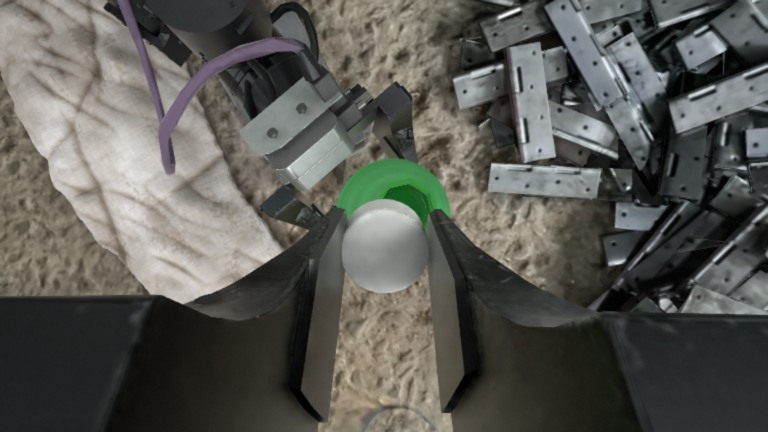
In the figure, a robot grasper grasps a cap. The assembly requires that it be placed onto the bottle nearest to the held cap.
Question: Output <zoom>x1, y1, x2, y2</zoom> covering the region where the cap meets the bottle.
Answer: <zoom>260, 130, 460, 330</zoom>
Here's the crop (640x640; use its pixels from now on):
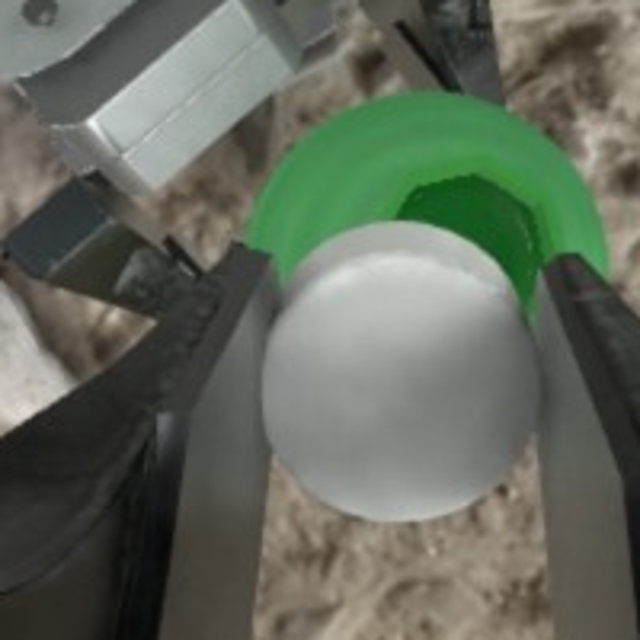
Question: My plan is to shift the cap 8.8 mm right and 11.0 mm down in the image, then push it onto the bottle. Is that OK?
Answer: Not yet. That move goes the wrong way. Tilt the cap's rear end 17 deg up in the image, pivoting on its leading end. Move the cap 8.8 mm right and 11.0 mm up in the image. Then push it straight on.
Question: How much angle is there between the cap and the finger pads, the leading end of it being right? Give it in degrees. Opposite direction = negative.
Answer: -1
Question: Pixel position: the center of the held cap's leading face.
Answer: (397, 346)
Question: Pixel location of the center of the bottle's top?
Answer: (469, 253)
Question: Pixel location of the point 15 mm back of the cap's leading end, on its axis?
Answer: (399, 392)
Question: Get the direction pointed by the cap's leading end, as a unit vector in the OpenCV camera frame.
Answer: [-0.01, -0.27, 0.96]
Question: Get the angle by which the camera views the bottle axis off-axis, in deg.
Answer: 5 deg
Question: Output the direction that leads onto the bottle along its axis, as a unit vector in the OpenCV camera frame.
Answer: [-0.03, 0.02, 1.00]
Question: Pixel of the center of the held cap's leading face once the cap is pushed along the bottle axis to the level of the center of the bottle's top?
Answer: (396, 344)
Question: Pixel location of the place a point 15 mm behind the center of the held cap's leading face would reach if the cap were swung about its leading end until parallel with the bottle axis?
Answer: (401, 351)
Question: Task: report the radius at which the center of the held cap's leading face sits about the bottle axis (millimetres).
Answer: 14.1 mm
